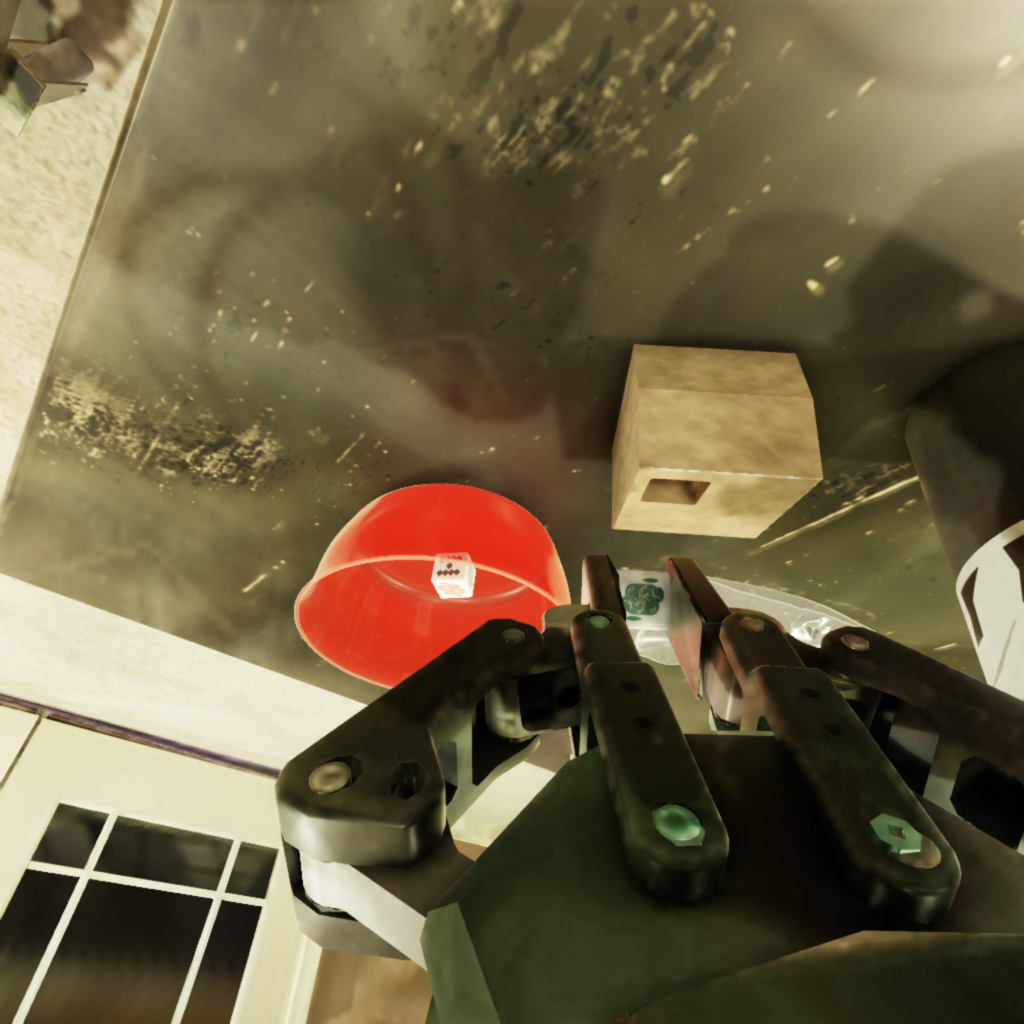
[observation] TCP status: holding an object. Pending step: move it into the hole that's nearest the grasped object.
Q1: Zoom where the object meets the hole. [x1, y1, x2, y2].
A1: [520, 460, 740, 680]
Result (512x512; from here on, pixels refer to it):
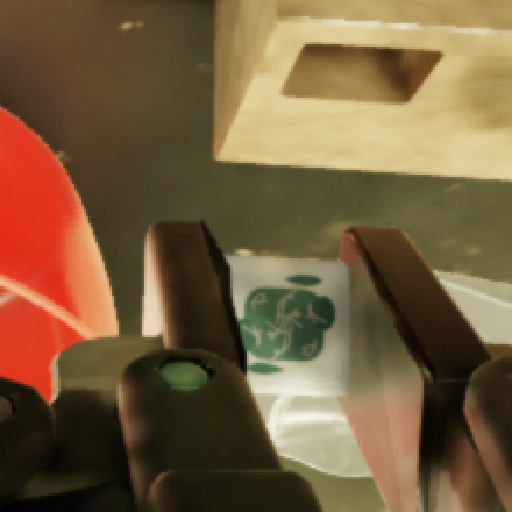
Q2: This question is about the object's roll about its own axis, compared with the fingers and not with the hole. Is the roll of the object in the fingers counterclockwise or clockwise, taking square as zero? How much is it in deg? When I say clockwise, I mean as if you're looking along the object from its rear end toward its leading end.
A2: 0°
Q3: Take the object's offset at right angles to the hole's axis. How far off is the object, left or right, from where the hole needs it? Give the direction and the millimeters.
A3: 11.1 mm left
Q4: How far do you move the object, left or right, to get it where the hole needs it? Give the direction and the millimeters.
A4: 11.1 mm right
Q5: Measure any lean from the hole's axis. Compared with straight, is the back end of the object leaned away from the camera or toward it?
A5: Away from the camera
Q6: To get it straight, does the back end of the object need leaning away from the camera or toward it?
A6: Toward the camera
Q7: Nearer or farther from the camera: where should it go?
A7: farther
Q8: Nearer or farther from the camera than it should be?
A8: nearer
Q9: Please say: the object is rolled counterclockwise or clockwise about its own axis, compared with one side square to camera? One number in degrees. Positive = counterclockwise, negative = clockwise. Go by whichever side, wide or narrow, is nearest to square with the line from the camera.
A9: -11
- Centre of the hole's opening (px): [358, 74]
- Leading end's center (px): [271, 262]
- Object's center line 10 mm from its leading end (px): [270, 344]
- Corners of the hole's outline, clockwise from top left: [305, 42], [446, 51], [407, 104], [277, 96]
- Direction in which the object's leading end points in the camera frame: [0.05, -0.98, 0.19]
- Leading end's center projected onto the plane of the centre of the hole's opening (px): [270, 68]
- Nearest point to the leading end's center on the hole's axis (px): [364, 269]
